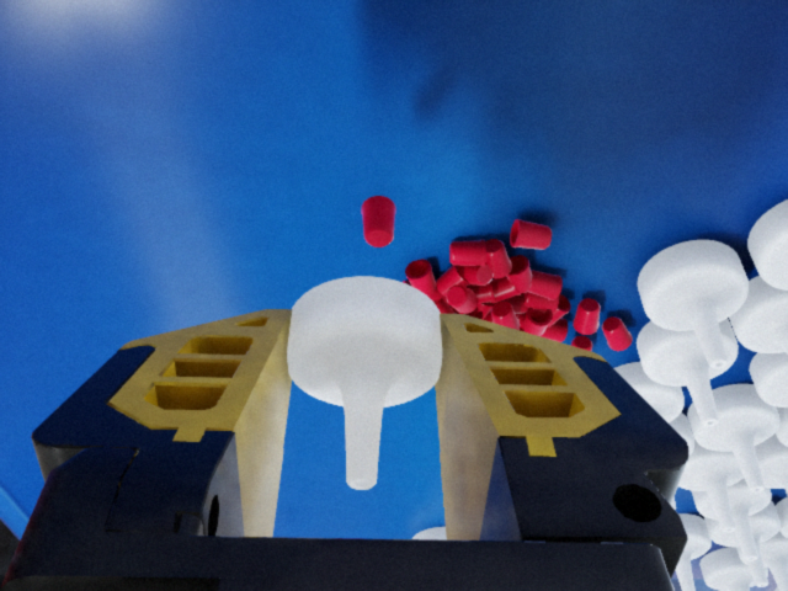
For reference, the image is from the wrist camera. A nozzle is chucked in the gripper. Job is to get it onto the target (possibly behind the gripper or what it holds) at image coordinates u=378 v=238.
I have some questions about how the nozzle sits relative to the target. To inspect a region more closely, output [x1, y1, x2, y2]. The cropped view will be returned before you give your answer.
[220, 170, 540, 490]
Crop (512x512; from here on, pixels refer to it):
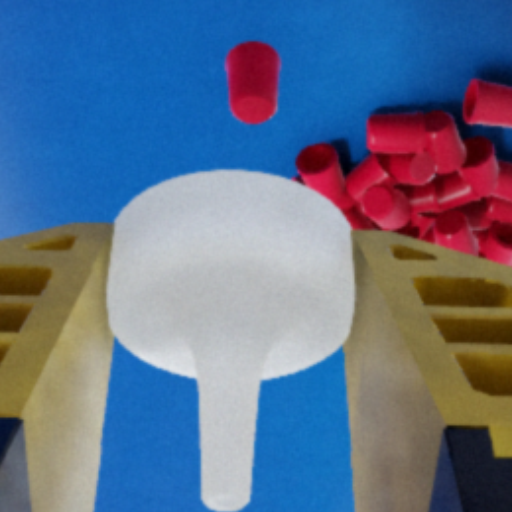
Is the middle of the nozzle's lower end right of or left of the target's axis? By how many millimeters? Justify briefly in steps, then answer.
Leading end at [232, 248], target at [253, 110]
Gap along the axis ≈ 29.1 mm
Pushed straight on, it lands at [233, 93]
Its miss has a component of 19.9 px left
Scale that way ≈ 6.83 px/mm
Offset = 19.9 / 6.83 = 2.9 mm
So: left, 2.9 mm
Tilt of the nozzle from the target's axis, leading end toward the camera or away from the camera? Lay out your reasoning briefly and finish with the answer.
If it were straight, the nozzle would be seen about 51° from end-on
It's seen about 53° from end-on
Its tail end leans 53 - 51 = 2° away from the camera, so its leading end points toward the camera
So: toward
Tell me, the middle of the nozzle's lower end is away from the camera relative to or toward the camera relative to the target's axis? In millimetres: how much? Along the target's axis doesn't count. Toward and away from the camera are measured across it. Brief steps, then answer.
Leading end at [232, 248], target at [253, 110]
Gap along the axis ≈ 29.1 mm
Pushed straight on, it lands at [233, 93]
Its miss has a component of 16.8 px toward the camera
Scale that way ≈ 4.91 px/mm
Offset = 16.8 / 4.91 = 3.4 mm
So: toward, 3.4 mm
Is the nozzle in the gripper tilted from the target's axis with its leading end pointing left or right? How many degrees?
right, 1 degree
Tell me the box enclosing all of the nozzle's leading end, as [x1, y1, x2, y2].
[108, 169, 354, 317]
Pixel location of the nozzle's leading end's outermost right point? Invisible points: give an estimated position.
[355, 250]
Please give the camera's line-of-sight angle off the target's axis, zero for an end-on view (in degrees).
45 degrees
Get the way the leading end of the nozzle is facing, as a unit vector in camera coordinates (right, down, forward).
[0.00, -0.78, 0.63]
